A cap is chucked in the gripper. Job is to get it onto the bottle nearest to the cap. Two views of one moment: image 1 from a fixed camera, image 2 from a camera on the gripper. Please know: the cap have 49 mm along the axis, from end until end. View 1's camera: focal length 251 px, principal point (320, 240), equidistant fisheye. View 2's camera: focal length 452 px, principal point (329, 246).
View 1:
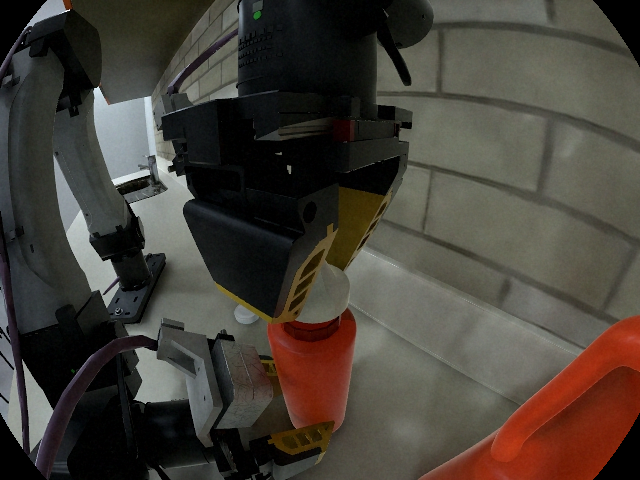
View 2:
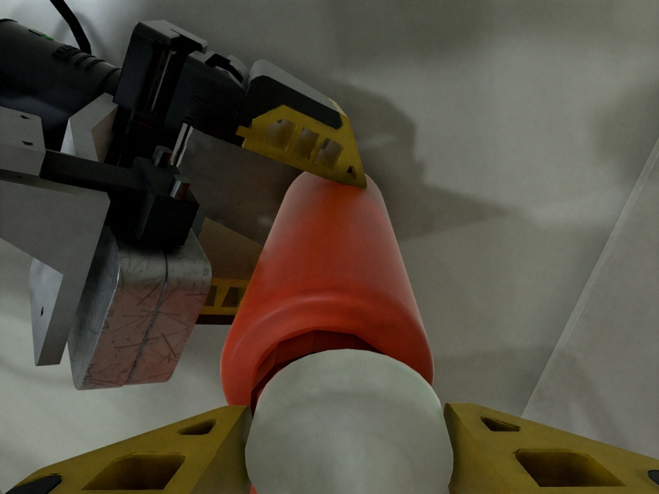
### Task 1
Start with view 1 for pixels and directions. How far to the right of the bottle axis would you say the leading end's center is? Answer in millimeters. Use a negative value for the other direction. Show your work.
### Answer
Leading end at (313, 298), bottle at (310, 308)
Gap along the axis ≈ 3.3 mm
Pushed straight on, it lands at (314, 303)
Its miss has a component of 3.6 px to the right
Scale that way ≈ 1.75 px/mm
Offset = 3.6 / 1.75 = 2.1 mm
So: 2.1
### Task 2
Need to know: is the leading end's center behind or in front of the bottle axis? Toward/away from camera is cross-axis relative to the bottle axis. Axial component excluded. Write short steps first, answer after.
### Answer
View 1: leading end at (313, 298), bottle at (310, 308)
View 2: leading end at (348, 422), bottle at (324, 416)
Let g be the gap along the axis, d the offset away from view 1's camera, and s the offset to the right in view 1
s ≈ 2.0 mm
In view 1 it looks 5.8 mm out along the axis: 0.73 g + 0.68 d - 0.01 s = 5.8
In view 2 it looks 1.0 mm out along the axis: 0.69 g - 0.47 d + 0.55 s = 1.0
Solving: g = 3.3 mm, d = 5.0 mm
So: Behind
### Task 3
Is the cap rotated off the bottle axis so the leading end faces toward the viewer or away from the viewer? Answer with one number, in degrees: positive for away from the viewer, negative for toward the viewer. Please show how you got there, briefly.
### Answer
If it were straight, the cap would be seen about 49° from end-on
It's seen about 48° from end-on
Its tail end leans 49 - 48 = 1° toward the viewer, so its leading end points away from the viewer
So: 1
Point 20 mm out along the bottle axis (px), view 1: (309, 280)
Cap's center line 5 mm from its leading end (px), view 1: (313, 292)
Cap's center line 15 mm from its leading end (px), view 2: (347, 483)
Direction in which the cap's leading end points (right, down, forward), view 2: [0.05, -0.39, 0.92]
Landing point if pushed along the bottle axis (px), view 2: (348, 411)
